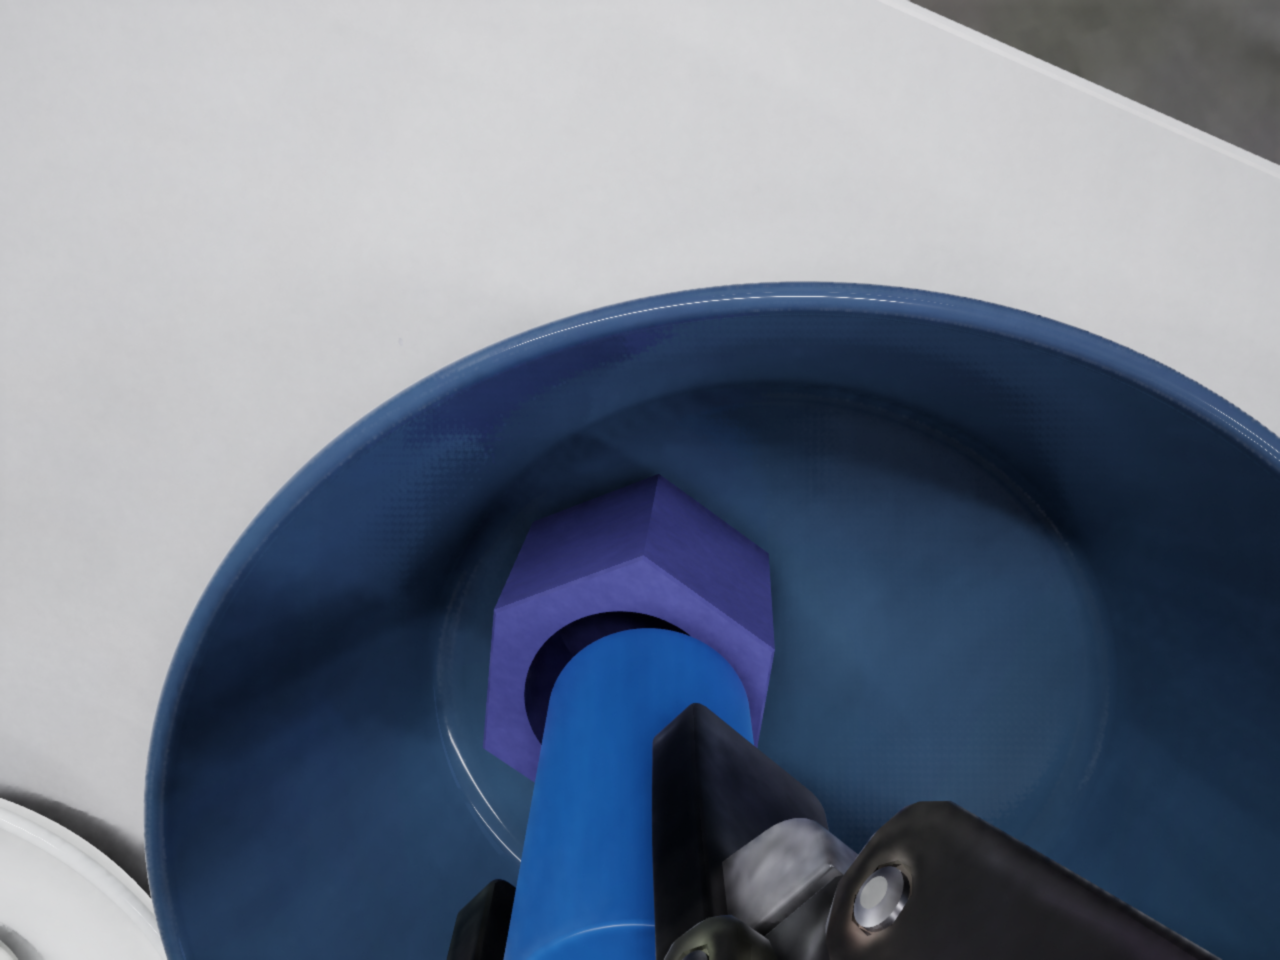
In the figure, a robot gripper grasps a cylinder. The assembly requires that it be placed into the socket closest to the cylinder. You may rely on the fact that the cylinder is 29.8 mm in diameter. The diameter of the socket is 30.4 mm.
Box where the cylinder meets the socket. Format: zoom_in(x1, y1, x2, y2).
zoom_in(370, 380, 950, 960)
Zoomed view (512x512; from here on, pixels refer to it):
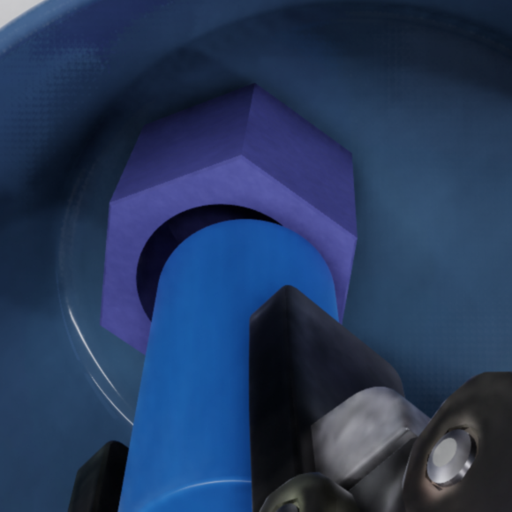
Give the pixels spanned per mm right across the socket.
5.9
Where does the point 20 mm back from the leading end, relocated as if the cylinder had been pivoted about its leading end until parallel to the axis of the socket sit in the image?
(236, 368)
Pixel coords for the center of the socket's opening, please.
(224, 284)
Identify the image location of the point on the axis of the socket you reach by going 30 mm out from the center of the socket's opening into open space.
(205, 394)
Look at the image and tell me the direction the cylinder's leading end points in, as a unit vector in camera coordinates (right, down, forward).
[0.02, -0.35, 0.94]
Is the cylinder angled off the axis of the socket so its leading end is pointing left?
yes
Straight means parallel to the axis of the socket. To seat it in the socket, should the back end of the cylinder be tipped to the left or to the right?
left
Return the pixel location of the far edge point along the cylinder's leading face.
(234, 369)
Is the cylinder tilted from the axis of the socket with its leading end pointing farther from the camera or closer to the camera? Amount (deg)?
0°
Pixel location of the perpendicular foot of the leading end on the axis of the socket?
(222, 293)
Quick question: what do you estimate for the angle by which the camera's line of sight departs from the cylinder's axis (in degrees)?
32
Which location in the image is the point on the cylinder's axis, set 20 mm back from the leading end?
(244, 369)
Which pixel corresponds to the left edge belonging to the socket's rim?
(136, 270)
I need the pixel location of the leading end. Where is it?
(246, 296)
